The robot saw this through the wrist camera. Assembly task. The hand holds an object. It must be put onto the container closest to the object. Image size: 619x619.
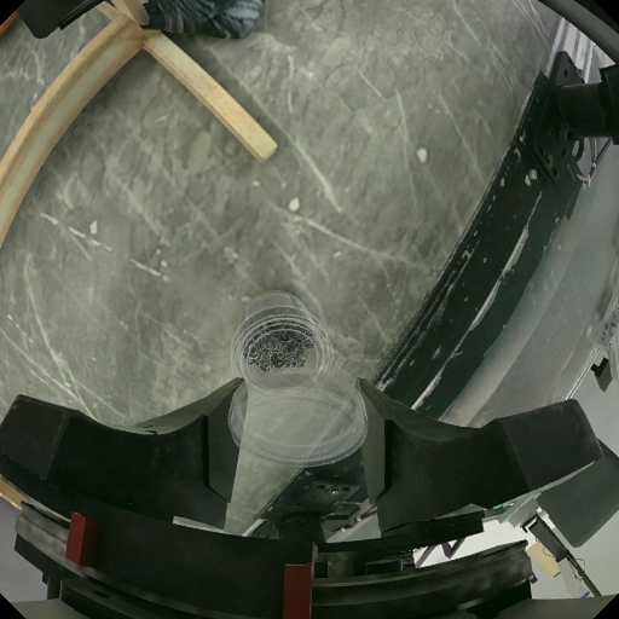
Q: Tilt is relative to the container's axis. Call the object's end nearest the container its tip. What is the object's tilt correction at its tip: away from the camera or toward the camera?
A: The tip needs 8° away from the camera.
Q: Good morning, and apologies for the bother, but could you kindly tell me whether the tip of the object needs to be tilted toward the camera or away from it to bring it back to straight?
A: Away
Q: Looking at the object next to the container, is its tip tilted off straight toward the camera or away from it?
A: Its tip is tilted off toward the camera.
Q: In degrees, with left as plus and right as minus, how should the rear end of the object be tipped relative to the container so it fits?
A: -14°
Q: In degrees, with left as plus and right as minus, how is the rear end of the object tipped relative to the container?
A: +14°
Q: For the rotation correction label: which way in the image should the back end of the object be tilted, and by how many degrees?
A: Right, 14°
